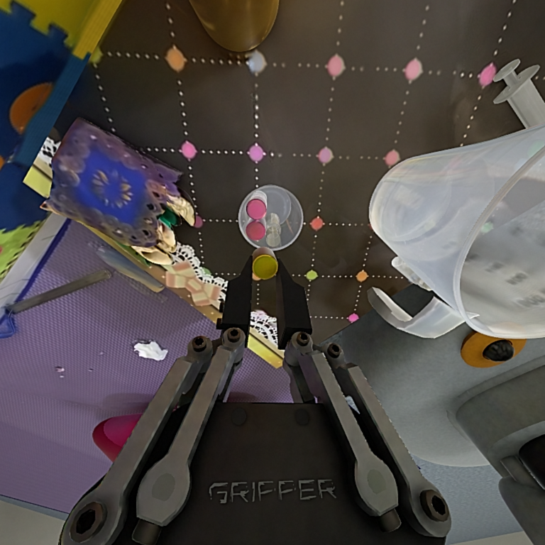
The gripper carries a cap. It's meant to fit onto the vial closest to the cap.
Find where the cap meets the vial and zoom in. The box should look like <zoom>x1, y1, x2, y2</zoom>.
<zoom>210, 200, 310, 300</zoom>
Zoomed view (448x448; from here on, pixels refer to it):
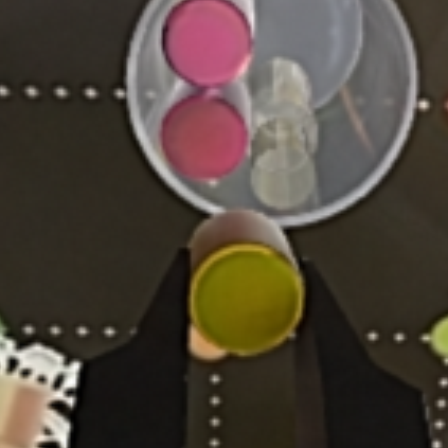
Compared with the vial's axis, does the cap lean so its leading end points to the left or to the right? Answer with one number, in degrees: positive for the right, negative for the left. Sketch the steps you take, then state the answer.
Leading end at (238, 259)
20 mm back along its center line: (245, 293)
If it were straight, that would be at (235, 313)
The difference has a component of 10.0 px to the right
At about 6.93 px/mm, that's 10.0 / 6.93 = 1.4 mm
Its back end leans asin(1.4 / 20) = 4° that way, so its leading end points to the left
Answer: -4
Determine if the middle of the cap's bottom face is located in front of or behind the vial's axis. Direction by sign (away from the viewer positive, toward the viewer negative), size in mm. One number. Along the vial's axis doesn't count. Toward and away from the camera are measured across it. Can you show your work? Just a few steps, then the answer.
Leading end at (238, 259), vial at (283, 178)
Gap along the axis ≈ 33.9 mm
Pushed straight on, it lands at (242, 191)
Its miss has a component of 13.9 px away from the viewer
Scale that way ≈ 4.93 px/mm
Offset = 13.9 / 4.93 = 2.8 mm
Answer: 2.8
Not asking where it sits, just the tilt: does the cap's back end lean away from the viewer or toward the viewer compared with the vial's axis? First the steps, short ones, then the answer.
If it were straight, the cap would be seen about 23° from end-on
It's seen about 14° from end-on
Its back end leans 23 - 14 = 9° toward the viewer, so its leading end points away from the viewer
Answer: Toward
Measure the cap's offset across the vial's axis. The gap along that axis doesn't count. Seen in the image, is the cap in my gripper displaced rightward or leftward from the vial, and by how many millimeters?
Leftward, 7.8 mm
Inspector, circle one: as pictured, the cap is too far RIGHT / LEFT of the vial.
Left
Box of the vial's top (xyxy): [251, 147, 314, 208]
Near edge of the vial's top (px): (283, 146)
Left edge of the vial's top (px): (250, 177)
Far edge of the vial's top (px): (282, 208)
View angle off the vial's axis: 18°
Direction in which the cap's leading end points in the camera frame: [-0.09, -0.31, 0.95]
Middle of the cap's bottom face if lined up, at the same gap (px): (286, 244)
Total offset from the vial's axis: 8.3 mm
